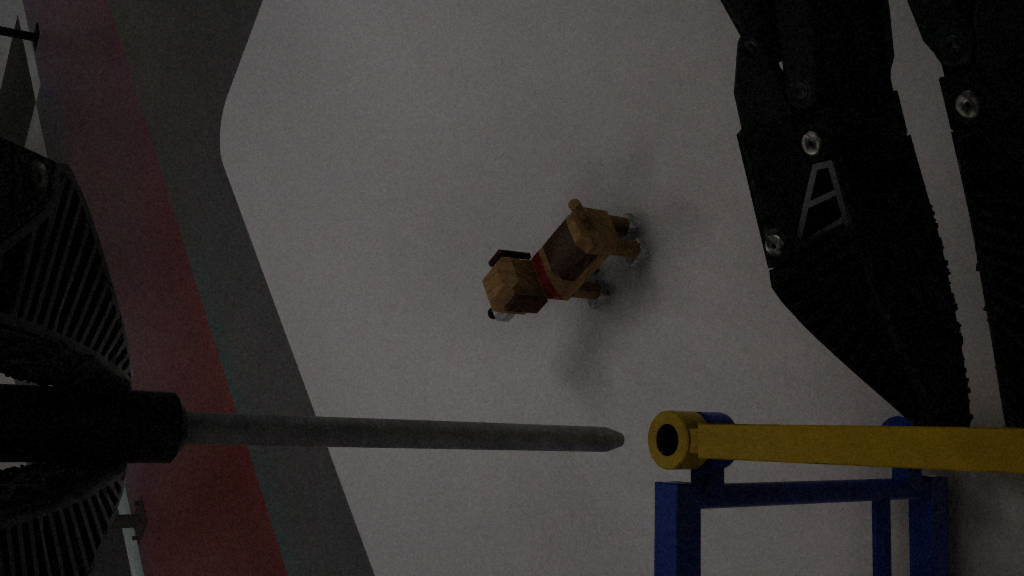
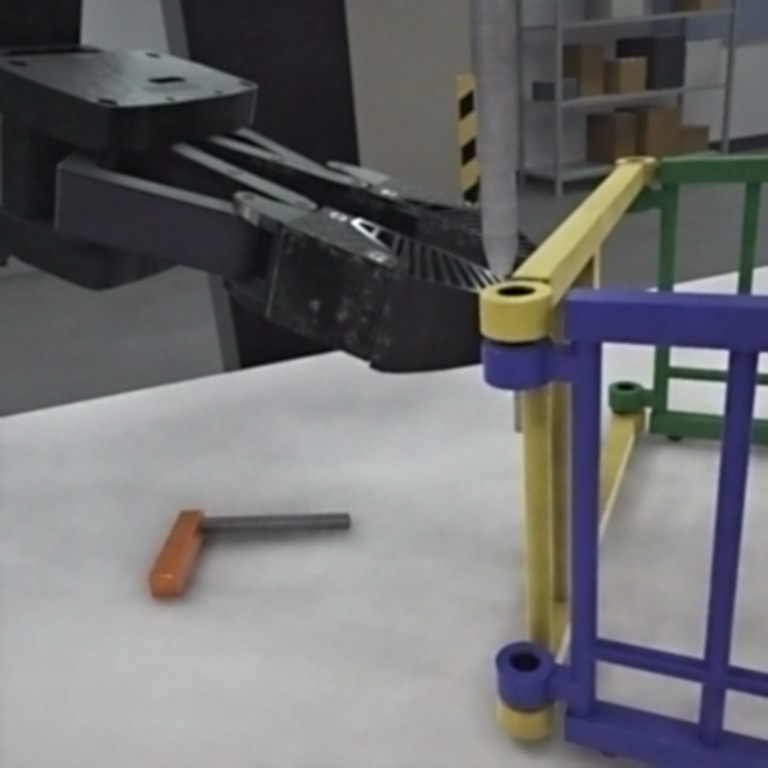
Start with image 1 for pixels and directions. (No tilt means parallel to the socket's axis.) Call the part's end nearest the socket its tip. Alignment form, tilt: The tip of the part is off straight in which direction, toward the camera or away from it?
The tip is off straight by 2° away from the camera.
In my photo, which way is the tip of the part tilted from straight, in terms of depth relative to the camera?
Away from the camera
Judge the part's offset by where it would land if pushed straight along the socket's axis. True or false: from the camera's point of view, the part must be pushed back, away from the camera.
False
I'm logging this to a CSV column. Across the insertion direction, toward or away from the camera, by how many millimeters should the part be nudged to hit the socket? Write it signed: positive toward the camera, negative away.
10.0
